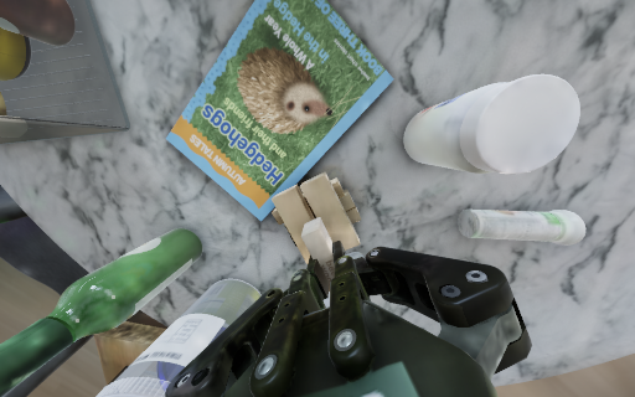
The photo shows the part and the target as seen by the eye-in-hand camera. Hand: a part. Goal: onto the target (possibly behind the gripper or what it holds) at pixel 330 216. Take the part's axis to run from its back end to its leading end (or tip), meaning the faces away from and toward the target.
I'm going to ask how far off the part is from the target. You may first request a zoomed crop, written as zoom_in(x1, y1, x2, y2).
zoom_in(180, 110, 430, 360)
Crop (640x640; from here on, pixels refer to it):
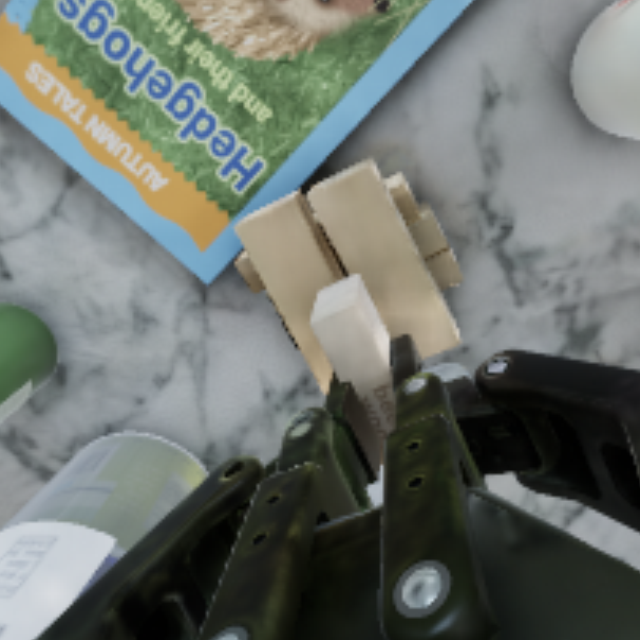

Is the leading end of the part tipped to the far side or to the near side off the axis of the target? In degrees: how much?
3 degrees to the far side

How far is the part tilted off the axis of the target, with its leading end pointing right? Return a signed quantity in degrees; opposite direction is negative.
-1

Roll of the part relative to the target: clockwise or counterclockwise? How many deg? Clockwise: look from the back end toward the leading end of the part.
3 degrees clockwise

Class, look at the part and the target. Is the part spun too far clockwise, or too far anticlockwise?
clockwise

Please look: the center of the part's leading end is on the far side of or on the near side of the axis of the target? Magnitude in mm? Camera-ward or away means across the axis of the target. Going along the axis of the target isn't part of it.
31 mm to the far side

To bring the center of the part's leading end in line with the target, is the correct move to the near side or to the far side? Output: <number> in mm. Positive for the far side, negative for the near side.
-31
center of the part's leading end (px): [383, 375]
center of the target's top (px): [386, 272]
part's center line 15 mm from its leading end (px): [384, 400]
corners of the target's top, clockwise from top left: [303, 195], [370, 161], [463, 344], [400, 370]
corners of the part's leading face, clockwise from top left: [317, 290], [358, 272], [446, 456], [406, 470]
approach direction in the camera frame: [0.07, -0.27, 0.96]
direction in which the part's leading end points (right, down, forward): [0.05, -0.21, 0.98]
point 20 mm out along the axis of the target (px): [385, 295]
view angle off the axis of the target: 21 degrees

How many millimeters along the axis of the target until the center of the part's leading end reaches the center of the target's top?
Unclear from this far: about 11 to 30 mm. A closer look would settle it.
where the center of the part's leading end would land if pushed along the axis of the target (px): [384, 350]
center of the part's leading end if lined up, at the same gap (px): [385, 290]
